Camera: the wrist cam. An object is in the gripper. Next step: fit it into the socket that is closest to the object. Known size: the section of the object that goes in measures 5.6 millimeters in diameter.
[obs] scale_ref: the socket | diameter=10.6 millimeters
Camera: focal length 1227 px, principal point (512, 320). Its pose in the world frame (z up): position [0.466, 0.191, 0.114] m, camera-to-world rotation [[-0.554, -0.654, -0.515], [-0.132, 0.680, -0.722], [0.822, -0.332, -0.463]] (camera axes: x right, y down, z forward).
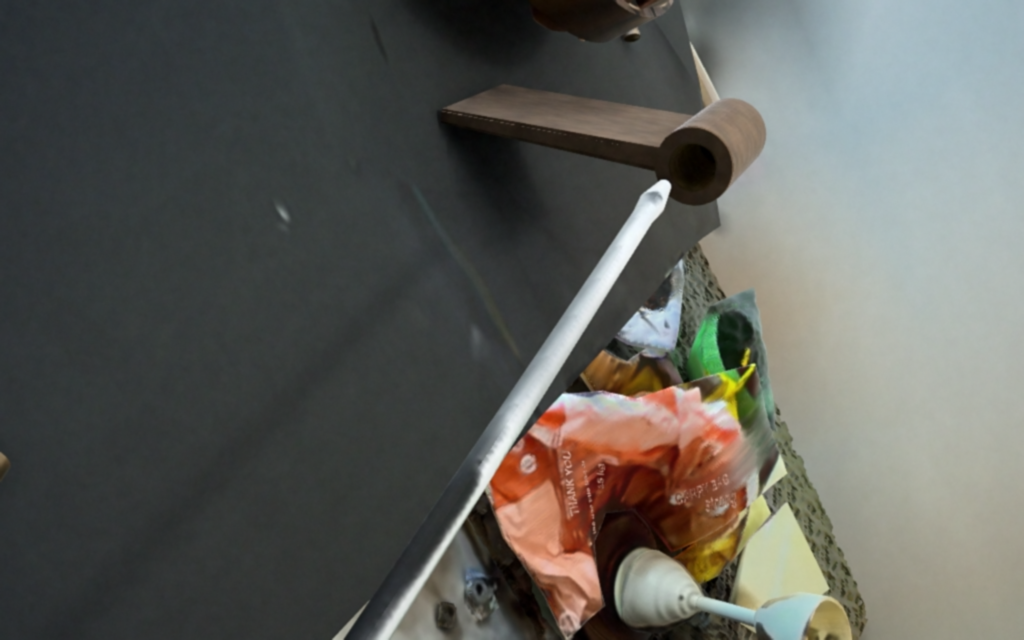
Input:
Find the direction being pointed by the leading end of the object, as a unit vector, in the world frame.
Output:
[-0.34, -0.94, 0.01]

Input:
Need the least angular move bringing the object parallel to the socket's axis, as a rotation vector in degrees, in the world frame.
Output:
[0, 0, -7]

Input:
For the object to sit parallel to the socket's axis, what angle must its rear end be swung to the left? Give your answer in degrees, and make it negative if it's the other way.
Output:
3

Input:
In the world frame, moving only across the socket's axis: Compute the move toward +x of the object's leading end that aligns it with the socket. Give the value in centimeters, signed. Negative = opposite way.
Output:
0.0

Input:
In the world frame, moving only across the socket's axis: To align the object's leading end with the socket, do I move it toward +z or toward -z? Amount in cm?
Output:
+z, 0.3 cm

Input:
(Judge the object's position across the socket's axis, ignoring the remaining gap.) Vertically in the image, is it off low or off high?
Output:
Low

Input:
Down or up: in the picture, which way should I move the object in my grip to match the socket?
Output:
up

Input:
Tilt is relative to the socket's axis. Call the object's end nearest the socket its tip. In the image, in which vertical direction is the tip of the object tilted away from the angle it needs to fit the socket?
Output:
Up

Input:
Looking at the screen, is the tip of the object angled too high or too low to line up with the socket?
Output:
Too high
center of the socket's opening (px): (693, 166)
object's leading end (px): (663, 186)
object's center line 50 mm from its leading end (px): (605, 276)
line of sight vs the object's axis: 23 deg
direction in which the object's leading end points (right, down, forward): [0.32, -0.42, 0.85]
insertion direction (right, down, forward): [0.37, -0.32, 0.88]
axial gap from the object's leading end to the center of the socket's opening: 1.6 cm
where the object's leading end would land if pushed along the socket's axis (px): (682, 170)
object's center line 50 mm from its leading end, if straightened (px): (593, 247)
